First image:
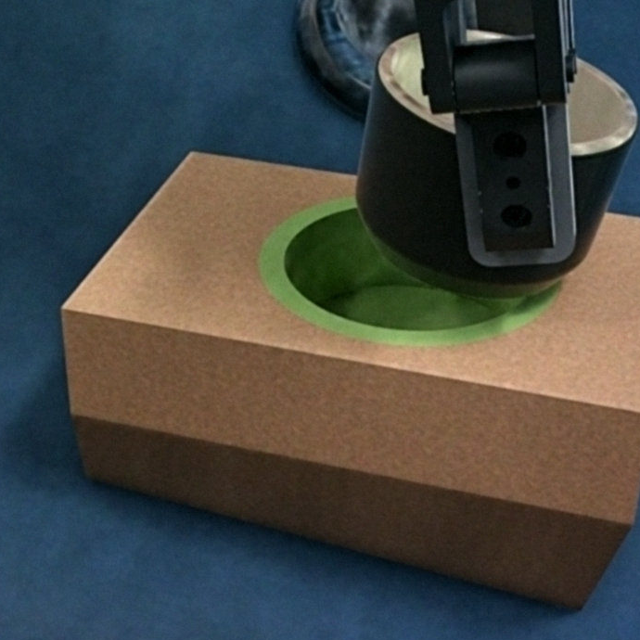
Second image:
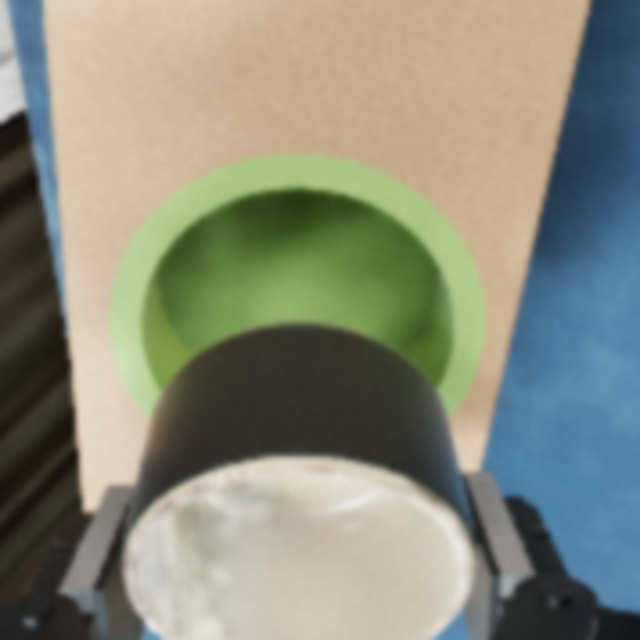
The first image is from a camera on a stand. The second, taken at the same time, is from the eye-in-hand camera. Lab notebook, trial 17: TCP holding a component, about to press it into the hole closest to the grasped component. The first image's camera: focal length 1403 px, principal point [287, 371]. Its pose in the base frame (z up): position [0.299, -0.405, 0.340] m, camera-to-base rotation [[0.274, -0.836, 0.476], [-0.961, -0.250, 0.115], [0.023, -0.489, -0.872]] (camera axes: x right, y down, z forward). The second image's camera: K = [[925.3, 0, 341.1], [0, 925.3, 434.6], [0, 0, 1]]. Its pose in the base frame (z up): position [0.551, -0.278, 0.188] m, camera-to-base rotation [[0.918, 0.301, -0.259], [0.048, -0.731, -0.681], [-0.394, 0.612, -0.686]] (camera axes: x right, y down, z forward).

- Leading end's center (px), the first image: [464, 243]
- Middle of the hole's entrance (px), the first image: [409, 262]
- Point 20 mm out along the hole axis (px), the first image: [414, 188]
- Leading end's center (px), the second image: [300, 413]
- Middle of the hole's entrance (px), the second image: [299, 339]
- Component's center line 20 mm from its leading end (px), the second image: [300, 488]
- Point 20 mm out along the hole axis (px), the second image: [299, 395]
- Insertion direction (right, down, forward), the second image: [-0.04, -0.58, 0.81]
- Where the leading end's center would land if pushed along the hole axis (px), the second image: [300, 394]
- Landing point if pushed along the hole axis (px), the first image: [462, 268]

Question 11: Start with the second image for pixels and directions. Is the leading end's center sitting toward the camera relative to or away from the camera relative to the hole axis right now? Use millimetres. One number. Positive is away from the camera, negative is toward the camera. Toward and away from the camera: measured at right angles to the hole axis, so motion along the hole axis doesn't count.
13.0

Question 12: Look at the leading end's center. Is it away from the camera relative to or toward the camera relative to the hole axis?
Away

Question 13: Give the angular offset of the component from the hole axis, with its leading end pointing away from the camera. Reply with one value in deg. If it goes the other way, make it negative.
-9
